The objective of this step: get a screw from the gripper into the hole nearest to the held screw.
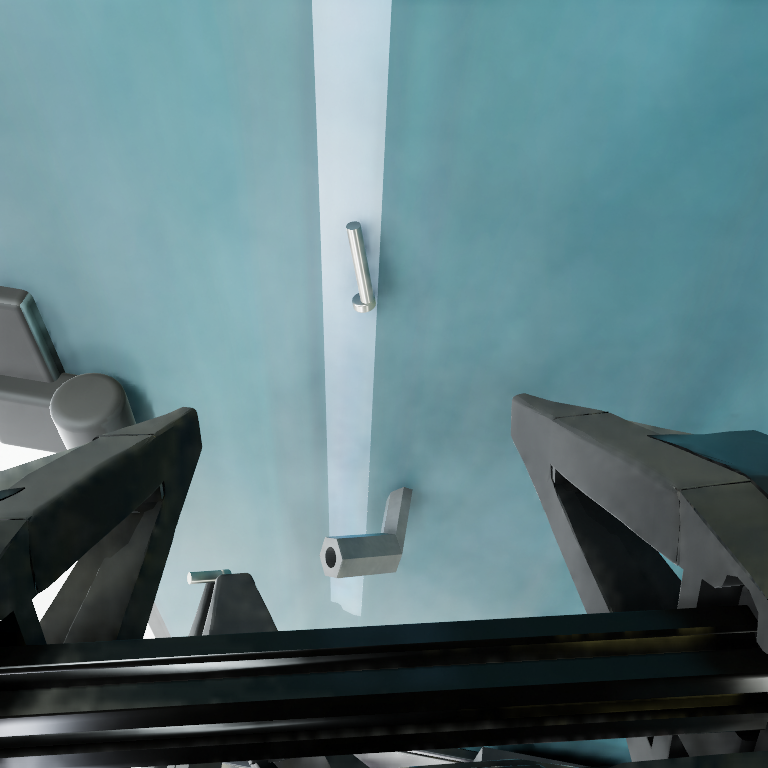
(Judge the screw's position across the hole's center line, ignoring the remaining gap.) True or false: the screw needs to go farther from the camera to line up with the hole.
False
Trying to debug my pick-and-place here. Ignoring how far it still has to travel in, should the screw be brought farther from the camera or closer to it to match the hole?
Closer
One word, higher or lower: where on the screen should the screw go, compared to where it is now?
higher
